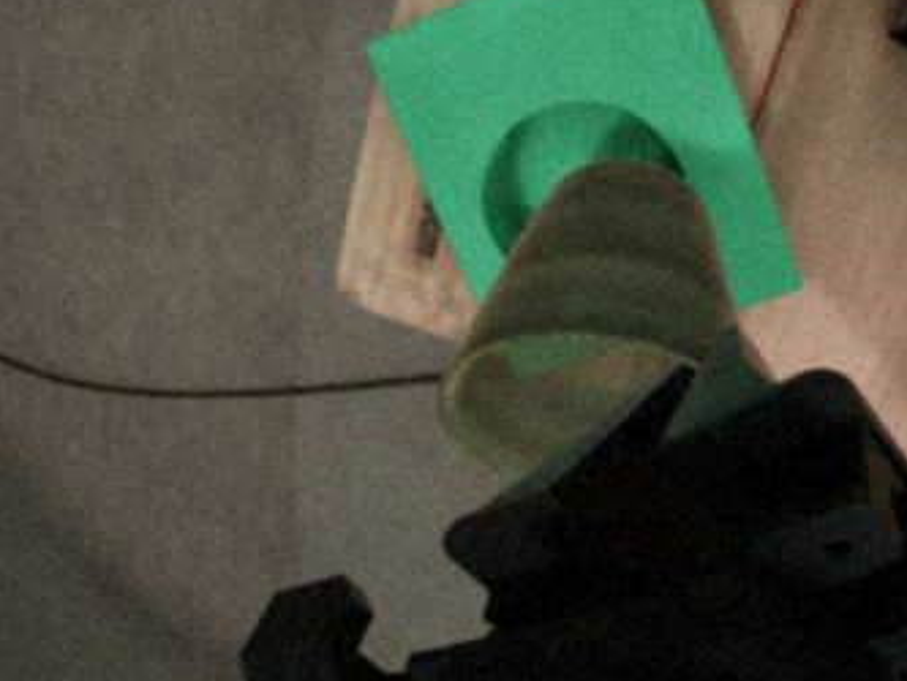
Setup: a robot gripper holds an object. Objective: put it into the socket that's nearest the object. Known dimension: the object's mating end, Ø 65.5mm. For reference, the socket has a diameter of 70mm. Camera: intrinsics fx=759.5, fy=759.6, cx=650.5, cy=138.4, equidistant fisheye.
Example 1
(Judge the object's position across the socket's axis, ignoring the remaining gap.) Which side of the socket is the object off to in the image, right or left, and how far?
Right, 15.4 mm

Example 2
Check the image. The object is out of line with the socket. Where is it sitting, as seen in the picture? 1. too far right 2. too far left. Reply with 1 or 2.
1

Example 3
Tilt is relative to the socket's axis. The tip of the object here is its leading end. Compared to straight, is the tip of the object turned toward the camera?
Yes
